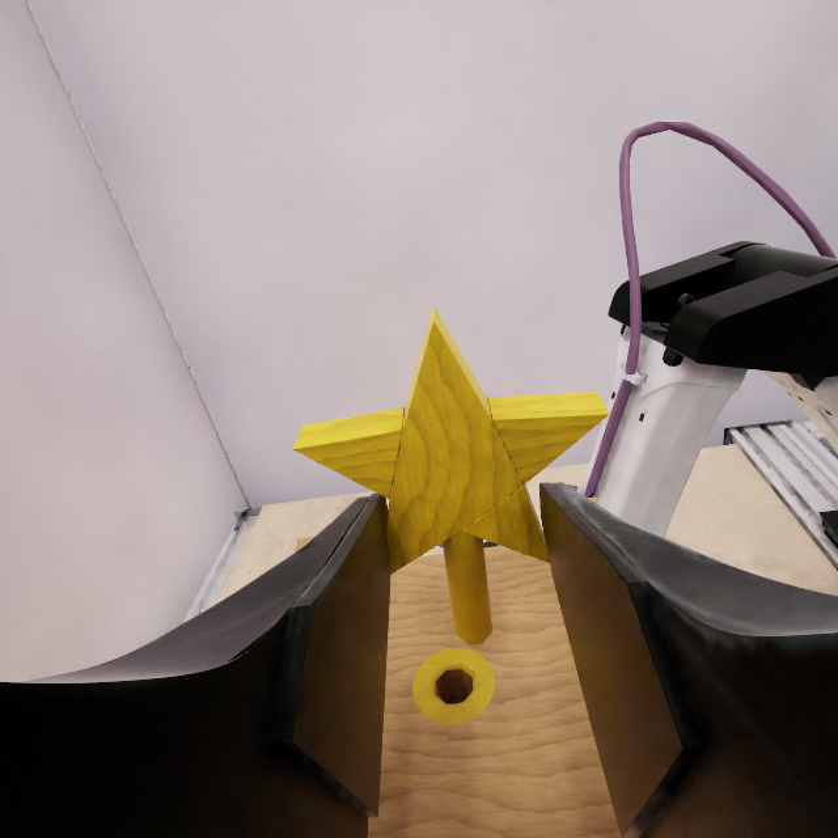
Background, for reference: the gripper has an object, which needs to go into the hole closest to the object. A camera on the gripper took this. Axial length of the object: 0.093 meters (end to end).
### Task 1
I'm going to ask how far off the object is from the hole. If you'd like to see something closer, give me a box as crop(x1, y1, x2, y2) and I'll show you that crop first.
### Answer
crop(360, 500, 590, 730)
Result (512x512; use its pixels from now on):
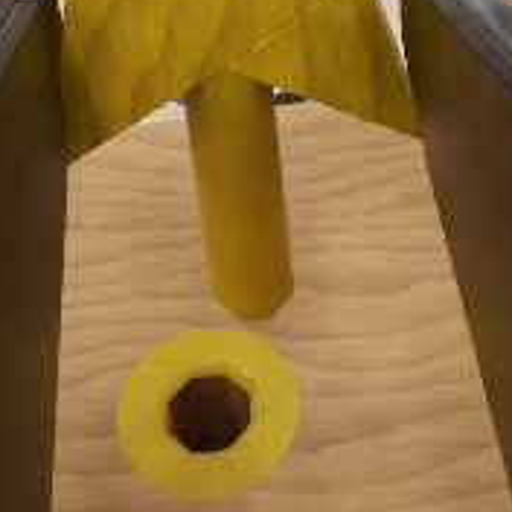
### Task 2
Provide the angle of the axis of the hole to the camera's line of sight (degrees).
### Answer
36
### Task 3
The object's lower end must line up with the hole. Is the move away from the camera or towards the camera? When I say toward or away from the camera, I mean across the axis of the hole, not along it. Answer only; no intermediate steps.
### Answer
towards
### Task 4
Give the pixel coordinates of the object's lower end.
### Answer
(254, 296)
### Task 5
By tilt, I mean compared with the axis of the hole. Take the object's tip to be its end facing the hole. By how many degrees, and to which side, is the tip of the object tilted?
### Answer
4° to the left
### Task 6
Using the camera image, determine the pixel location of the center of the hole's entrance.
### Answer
(207, 407)
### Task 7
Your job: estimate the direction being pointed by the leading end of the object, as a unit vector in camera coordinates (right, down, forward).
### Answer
[0.14, 0.88, 0.46]
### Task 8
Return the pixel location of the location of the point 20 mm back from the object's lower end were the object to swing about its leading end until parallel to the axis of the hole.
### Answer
(228, 182)
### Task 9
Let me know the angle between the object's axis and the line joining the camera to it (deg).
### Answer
41
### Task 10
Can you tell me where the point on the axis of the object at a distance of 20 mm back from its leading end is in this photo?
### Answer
(239, 178)
